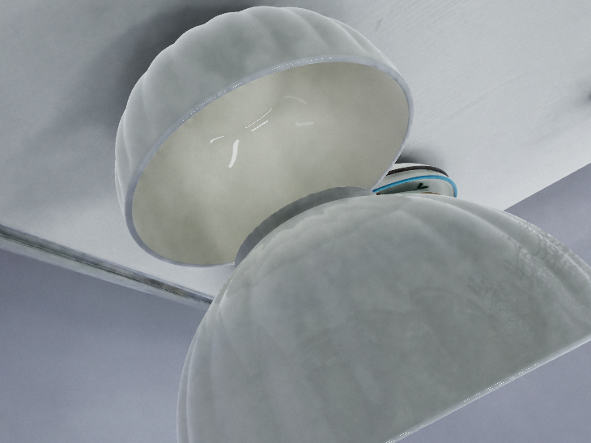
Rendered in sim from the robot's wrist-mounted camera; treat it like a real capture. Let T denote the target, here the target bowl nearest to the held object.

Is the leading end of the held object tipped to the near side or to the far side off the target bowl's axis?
Far side
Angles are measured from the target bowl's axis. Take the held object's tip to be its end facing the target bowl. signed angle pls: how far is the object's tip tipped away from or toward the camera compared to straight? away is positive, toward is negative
+4°
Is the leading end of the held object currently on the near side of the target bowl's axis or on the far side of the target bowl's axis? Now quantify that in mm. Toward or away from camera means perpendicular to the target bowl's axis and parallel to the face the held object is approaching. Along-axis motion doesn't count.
Near side, 11 mm
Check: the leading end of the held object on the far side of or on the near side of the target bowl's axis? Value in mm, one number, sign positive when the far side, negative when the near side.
-11
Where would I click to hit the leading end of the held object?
(309, 239)
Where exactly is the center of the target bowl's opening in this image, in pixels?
(280, 185)
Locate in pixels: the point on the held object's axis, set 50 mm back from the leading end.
(381, 377)
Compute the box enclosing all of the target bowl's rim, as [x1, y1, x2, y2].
[134, 62, 409, 263]
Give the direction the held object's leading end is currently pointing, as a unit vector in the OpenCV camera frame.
[-0.39, -0.79, 0.48]
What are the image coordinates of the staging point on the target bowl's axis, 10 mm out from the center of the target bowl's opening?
(290, 205)
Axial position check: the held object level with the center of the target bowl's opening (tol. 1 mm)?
No
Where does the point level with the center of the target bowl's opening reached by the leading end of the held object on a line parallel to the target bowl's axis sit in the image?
(273, 171)
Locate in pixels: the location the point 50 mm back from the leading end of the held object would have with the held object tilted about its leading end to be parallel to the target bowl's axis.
(381, 378)
